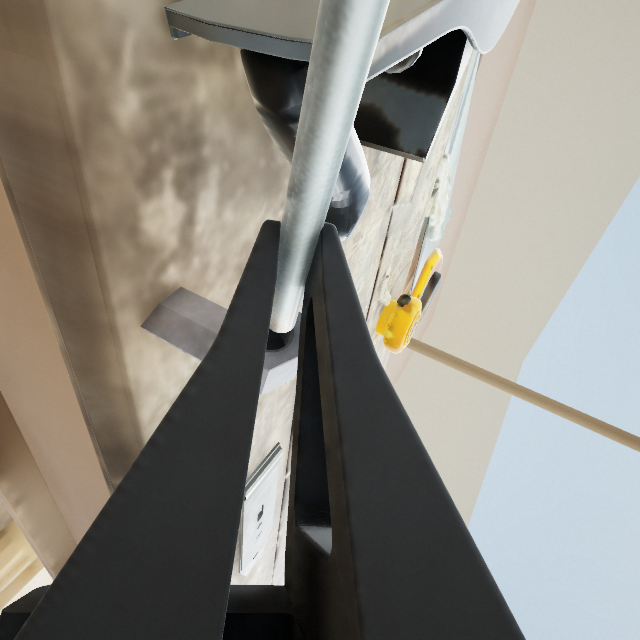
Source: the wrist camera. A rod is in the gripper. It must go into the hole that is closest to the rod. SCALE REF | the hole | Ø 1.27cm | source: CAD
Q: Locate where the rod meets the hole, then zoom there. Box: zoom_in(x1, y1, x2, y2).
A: zoom_in(160, 240, 340, 420)
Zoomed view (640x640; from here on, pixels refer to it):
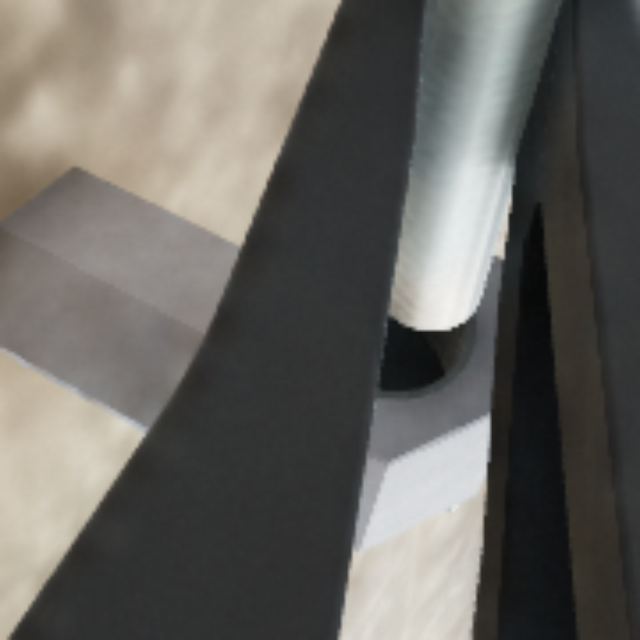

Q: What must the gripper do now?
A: Swing the rod's back end 2° right and 3° towards the camera, pivoting on its leading end. Move the rod 1.9 mm left and 1.7 mm away from the camera. Then push it straight in.

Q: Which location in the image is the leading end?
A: (426, 289)

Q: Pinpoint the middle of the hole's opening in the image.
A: (393, 322)

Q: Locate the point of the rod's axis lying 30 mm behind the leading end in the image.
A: (487, 36)

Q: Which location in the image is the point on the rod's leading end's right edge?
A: (479, 303)

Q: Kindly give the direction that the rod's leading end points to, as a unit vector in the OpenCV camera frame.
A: [-0.20, 0.52, 0.83]

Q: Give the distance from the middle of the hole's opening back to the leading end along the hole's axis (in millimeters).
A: 10.2 mm

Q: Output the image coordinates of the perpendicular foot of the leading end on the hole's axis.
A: (409, 264)

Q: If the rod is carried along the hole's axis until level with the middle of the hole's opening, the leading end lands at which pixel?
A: (409, 346)

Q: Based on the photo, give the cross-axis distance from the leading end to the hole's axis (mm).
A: 2.5 mm
